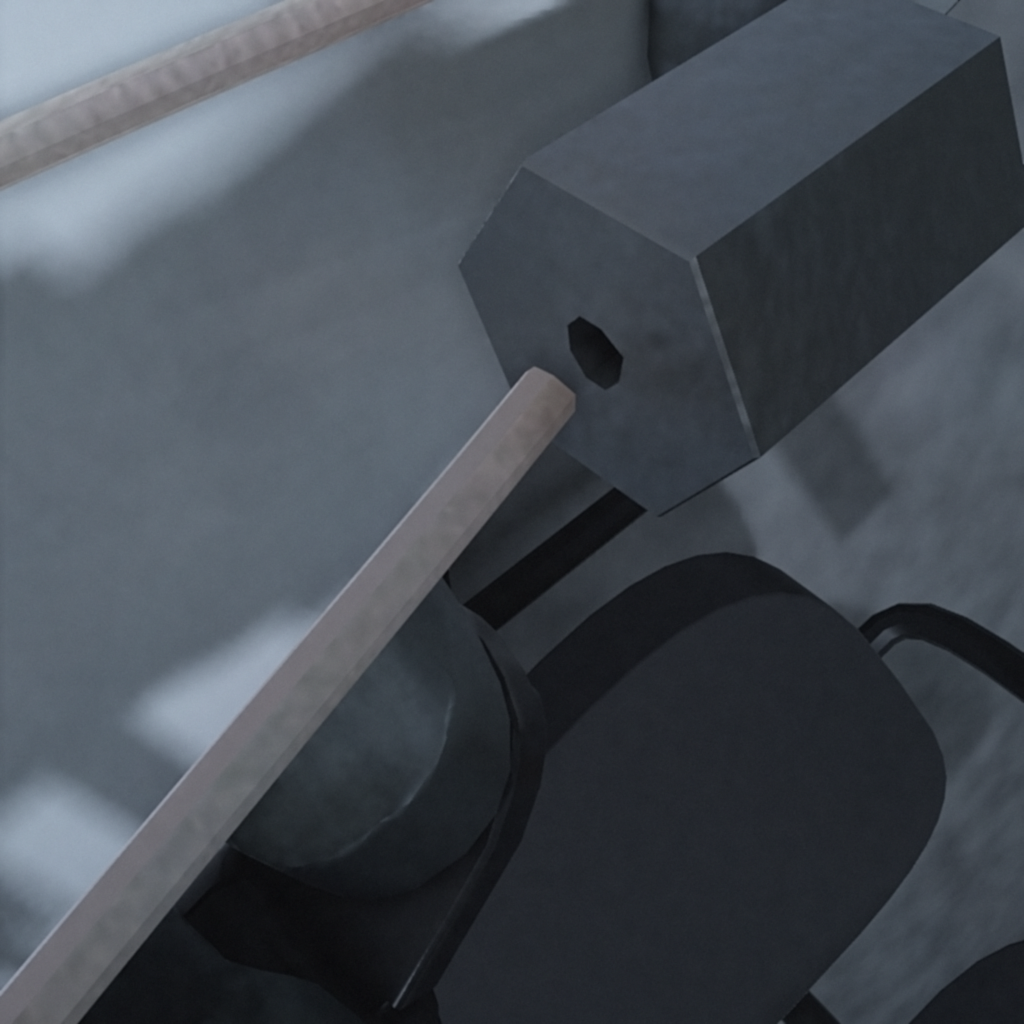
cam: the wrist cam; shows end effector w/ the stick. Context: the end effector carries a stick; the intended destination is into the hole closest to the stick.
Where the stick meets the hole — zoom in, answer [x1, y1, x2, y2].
[320, 270, 620, 570]
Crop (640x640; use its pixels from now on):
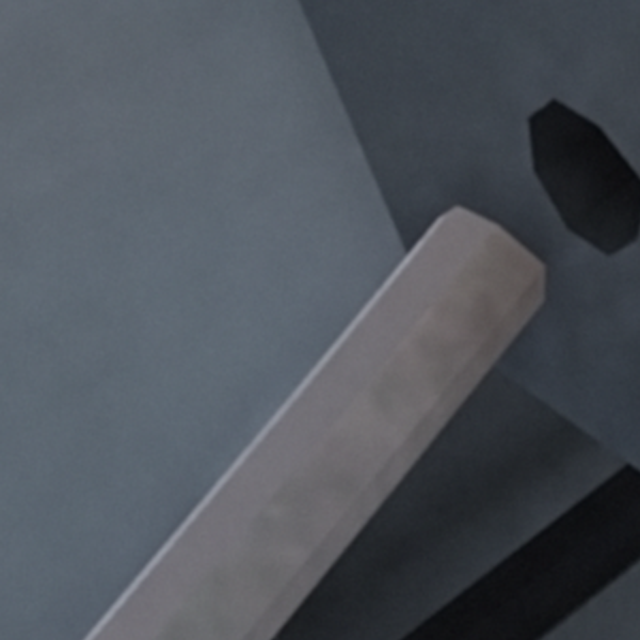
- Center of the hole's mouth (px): [585, 180]
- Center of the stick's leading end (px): [493, 258]
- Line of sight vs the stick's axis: 63°
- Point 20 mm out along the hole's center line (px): [298, 391]
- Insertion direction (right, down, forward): [0.71, -0.56, 0.44]
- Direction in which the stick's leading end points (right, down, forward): [0.58, -0.73, 0.36]
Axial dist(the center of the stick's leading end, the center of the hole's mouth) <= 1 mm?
No
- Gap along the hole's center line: 6.7 mm
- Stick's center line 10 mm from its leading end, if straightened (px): [349, 364]
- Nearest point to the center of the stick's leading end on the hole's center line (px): [494, 247]
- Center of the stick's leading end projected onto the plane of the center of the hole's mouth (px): [583, 191]
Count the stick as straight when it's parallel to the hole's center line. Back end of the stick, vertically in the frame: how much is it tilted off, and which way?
12°, down
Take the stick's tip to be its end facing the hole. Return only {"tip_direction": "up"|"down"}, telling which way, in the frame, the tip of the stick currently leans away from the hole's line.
{"tip_direction": "up"}
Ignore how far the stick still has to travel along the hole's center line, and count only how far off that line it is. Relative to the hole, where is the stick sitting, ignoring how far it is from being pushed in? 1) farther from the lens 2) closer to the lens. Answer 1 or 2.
1
